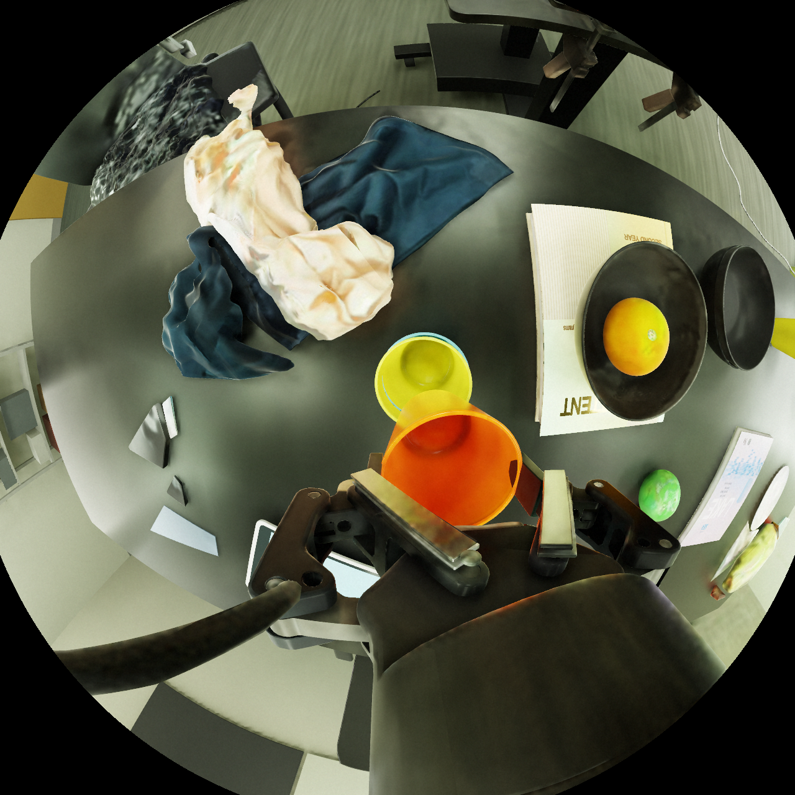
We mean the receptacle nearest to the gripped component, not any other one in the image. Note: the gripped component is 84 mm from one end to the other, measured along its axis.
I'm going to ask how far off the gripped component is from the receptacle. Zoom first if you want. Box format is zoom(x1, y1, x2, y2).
zoom(240, 240, 530, 530)
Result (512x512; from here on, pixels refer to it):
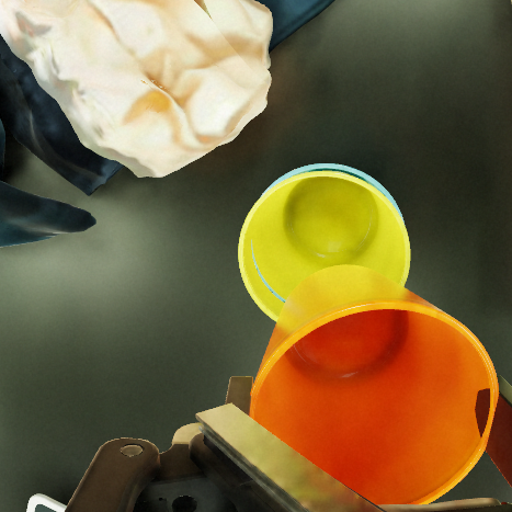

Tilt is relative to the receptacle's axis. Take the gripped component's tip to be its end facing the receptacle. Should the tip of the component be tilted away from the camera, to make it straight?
No

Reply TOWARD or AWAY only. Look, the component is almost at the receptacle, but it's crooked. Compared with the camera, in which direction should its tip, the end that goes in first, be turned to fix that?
TOWARD

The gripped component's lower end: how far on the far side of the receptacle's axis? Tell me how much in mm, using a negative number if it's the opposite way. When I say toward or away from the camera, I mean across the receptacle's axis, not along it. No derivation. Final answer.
26

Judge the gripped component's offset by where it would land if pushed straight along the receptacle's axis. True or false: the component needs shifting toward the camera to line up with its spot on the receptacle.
True

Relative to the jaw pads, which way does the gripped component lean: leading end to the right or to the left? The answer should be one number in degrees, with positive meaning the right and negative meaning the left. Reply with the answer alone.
1
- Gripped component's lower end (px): (343, 324)
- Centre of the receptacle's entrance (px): (323, 258)
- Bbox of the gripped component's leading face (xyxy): [284, 267, 400, 376]
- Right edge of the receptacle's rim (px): (405, 266)
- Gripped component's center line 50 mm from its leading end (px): (360, 375)
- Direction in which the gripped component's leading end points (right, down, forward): [-0.01, -0.28, 0.96]
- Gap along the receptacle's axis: 11 mm
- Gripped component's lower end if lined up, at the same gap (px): (322, 266)
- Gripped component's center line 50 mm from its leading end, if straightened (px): (339, 382)
